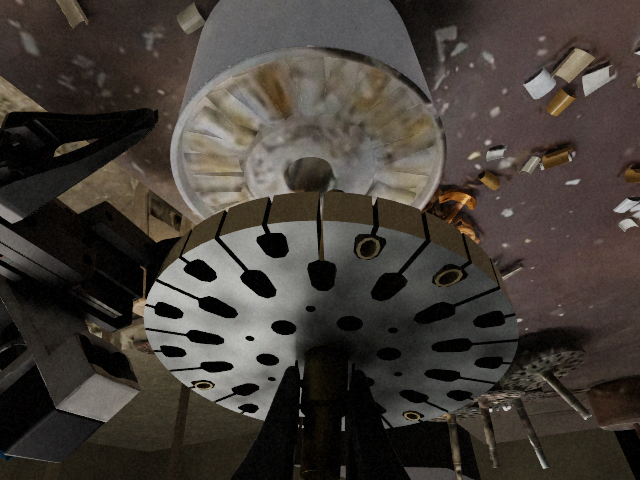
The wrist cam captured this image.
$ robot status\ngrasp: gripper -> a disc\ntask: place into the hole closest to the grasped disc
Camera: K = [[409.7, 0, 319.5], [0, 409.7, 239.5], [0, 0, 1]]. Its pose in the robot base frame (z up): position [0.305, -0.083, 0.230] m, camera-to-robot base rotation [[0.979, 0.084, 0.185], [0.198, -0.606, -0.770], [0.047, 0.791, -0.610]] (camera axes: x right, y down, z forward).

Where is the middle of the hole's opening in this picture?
(310, 177)

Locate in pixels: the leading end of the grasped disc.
(335, 199)

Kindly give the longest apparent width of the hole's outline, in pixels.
51 px

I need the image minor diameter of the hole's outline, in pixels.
37 px

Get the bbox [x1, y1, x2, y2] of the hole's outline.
[285, 157, 335, 194]

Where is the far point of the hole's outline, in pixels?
(312, 194)

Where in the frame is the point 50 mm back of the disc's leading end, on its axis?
(331, 272)

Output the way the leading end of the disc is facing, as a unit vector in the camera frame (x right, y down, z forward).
[0.06, -0.68, 0.73]

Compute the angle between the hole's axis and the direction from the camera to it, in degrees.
44°

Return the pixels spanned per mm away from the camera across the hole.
1.5

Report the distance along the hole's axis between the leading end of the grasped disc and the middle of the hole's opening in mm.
6.0 mm

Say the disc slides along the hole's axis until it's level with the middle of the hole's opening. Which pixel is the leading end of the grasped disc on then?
(334, 190)

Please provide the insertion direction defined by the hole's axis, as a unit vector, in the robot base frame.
[0.00, 0.00, -1.00]

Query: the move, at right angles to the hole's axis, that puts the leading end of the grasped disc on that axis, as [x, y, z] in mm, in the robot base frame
[-14.2, 7.6, 0.0]

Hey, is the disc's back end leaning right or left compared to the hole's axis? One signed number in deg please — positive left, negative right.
6

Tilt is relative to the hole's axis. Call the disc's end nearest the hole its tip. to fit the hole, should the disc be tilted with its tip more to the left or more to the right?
left

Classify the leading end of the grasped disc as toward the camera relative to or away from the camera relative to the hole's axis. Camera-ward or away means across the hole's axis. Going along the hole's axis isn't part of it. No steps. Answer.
Away

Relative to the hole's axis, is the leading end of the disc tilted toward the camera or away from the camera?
Away

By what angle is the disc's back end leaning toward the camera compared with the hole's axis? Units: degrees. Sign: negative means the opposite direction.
9

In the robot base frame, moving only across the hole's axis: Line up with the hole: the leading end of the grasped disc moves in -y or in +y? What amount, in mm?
+y, 7.6 mm

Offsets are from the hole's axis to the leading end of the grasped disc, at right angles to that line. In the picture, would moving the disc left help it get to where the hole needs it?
Yes

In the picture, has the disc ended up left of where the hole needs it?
No

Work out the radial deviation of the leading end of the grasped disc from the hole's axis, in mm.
16.1 mm
